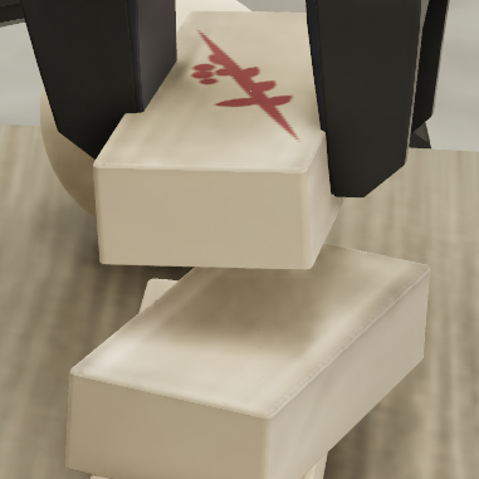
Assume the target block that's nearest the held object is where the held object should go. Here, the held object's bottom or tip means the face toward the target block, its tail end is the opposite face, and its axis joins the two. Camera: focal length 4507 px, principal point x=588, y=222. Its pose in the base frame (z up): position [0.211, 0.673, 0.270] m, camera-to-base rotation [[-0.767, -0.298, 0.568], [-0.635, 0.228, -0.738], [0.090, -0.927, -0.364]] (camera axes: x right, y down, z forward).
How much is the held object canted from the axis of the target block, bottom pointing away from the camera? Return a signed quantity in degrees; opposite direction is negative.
0

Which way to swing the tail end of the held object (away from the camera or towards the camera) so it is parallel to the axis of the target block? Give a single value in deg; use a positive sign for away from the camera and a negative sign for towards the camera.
0

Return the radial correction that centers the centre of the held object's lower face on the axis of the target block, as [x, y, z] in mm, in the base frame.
[-11.4, 9.5, 0.0]

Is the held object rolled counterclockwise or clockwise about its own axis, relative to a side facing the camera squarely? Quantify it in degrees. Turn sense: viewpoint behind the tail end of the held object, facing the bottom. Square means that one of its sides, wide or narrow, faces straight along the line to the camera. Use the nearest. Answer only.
13° clockwise

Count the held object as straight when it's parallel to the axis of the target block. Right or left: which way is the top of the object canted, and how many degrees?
Left, 7 degrees

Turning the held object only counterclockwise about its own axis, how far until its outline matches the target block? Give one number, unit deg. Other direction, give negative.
-11

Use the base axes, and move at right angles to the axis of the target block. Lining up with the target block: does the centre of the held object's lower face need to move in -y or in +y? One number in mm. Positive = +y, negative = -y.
9.5

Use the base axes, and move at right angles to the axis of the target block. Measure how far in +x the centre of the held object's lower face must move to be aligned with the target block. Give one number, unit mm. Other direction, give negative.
-11.4

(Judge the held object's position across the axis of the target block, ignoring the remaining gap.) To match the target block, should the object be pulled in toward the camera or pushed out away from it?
Pulled in

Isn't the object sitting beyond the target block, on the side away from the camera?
Yes

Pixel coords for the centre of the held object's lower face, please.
x=250, y=183

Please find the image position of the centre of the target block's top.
x=256, y=313

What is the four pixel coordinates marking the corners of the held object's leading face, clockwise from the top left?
x=195, y=103, x=390, y=107, x=310, y=271, x=98, y=265

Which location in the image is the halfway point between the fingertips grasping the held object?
x=245, y=149

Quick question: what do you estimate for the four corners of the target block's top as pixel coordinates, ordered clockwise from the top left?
x=63, y=367, x=242, y=222, x=435, y=263, x=271, y=415

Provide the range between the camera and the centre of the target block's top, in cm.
62.3 cm

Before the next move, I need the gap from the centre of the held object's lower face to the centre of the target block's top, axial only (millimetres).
13.5

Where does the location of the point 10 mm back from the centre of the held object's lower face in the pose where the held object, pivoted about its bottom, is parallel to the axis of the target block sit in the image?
x=254, y=116

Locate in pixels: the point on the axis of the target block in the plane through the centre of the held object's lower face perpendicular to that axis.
x=262, y=223

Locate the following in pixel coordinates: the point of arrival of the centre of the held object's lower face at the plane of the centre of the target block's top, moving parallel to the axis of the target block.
x=244, y=272
